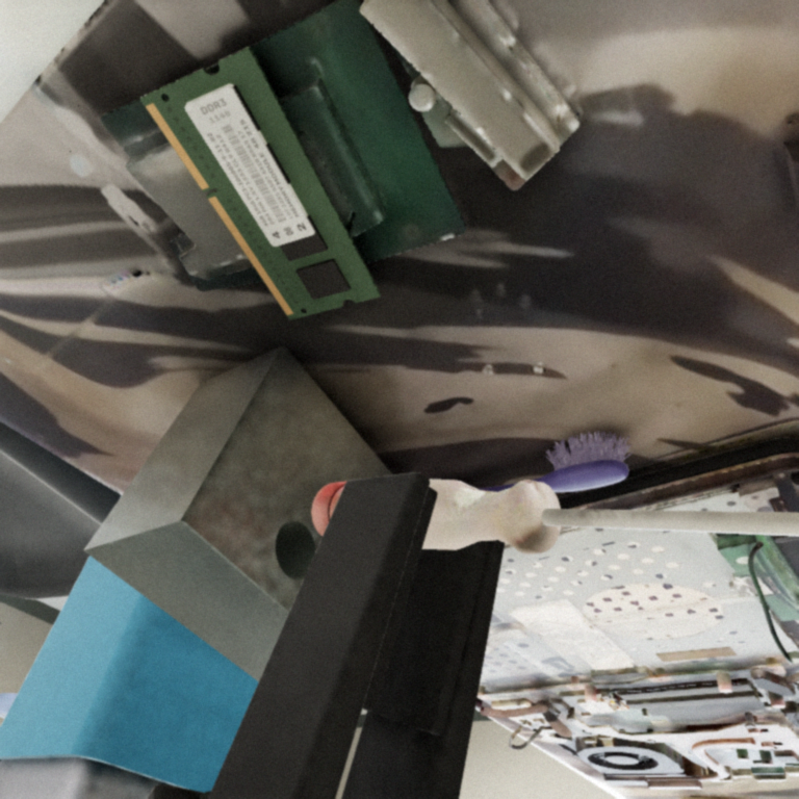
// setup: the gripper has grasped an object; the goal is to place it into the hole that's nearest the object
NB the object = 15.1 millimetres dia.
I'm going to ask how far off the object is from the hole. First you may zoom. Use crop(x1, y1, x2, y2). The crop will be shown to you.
crop(190, 270, 570, 650)
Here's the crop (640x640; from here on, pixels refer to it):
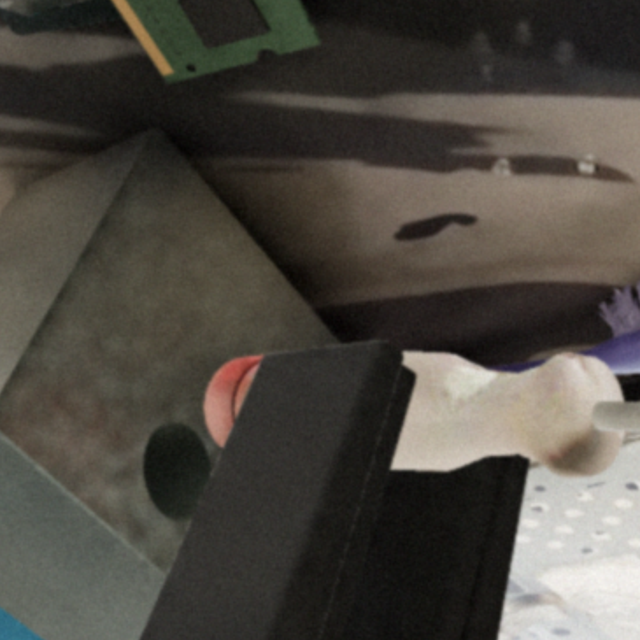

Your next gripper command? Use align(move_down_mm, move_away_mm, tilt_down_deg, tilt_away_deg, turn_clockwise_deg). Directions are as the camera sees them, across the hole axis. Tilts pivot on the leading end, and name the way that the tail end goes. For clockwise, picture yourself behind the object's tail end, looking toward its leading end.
align(7.8, 10.4, -9, 20, 0)

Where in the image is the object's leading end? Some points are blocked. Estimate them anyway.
(240,405)

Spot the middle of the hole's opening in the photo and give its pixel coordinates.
(178,471)

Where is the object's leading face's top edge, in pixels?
(234,357)

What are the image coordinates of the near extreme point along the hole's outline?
(144,480)

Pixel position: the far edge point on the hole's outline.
(210,462)

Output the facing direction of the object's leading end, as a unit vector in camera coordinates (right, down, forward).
[-0.63, 0.12, 0.77]

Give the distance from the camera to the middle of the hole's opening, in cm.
18.7 cm

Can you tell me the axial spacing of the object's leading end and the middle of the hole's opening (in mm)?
25 mm

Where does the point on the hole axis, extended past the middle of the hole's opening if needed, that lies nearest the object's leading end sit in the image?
(290,444)

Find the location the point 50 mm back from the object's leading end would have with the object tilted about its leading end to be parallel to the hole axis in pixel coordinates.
(533,327)

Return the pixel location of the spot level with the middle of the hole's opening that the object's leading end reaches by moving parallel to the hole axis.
(127,435)
